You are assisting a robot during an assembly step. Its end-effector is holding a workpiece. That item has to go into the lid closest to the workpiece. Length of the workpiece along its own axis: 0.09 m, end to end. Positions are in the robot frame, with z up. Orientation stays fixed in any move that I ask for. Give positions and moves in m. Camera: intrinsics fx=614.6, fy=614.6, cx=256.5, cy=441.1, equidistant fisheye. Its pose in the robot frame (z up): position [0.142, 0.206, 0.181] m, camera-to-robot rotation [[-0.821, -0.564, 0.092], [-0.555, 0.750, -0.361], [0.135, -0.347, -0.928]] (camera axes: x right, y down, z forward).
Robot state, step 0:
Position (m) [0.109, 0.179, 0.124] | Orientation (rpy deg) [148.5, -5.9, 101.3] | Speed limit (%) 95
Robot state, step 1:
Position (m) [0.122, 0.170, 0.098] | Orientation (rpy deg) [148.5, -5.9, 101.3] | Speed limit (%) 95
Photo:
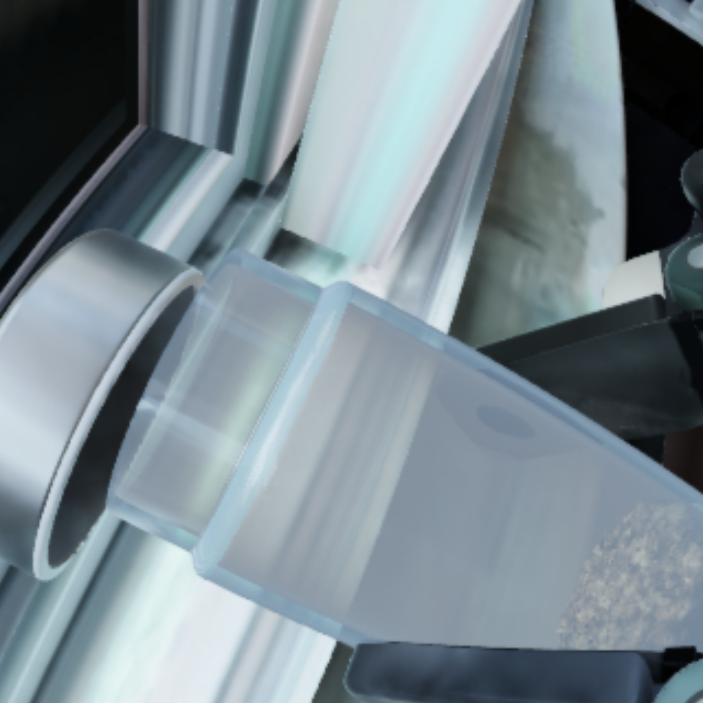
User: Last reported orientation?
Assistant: [148.5, -5.9, 101.3]

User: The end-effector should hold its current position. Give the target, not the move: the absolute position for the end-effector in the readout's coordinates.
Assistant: [0.122, 0.170, 0.098]
